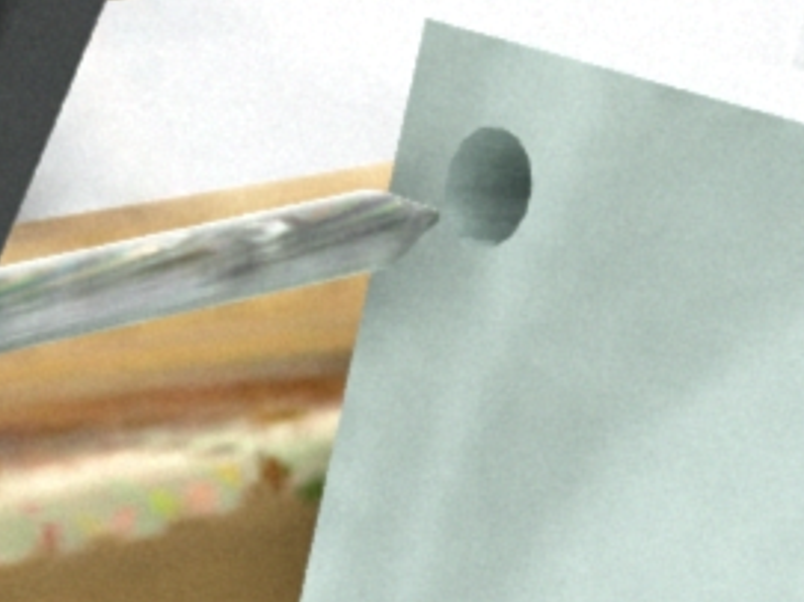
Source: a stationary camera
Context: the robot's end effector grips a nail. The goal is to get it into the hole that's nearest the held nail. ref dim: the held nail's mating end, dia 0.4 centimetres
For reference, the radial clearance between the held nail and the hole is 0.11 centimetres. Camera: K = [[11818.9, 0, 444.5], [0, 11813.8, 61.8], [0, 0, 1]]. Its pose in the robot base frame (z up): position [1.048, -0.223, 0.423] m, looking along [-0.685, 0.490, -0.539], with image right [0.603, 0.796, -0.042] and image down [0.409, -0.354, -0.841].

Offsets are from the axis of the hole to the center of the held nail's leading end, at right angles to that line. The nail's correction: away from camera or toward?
Toward the camera.
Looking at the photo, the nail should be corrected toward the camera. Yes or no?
Yes
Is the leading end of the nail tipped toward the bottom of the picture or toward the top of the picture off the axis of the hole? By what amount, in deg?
Up, 12°
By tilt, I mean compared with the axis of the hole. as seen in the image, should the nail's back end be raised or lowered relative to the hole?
it should be raised.
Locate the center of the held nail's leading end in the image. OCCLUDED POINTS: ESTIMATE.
[433, 216]
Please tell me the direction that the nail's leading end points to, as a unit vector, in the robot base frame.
[-0.25, 0.90, -0.36]
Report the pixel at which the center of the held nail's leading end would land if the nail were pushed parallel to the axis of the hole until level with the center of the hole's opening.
[468, 221]
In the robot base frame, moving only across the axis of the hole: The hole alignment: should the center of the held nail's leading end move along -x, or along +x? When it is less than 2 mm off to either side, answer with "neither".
neither
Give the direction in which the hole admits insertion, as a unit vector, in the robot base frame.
[0.00, 0.87, -0.49]
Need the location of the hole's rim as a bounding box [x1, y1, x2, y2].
[444, 126, 532, 248]
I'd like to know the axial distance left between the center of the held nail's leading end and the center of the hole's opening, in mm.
2.4 mm
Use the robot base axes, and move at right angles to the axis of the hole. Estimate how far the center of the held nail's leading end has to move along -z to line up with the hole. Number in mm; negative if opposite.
-1.8
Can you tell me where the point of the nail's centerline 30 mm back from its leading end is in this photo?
[69, 295]
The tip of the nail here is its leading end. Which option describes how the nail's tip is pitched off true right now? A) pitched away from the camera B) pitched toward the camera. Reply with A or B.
A
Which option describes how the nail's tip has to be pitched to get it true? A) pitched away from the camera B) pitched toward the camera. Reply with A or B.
B
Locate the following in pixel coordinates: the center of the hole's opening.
[488, 187]
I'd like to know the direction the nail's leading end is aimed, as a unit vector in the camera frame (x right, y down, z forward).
[0.58, -0.11, 0.81]
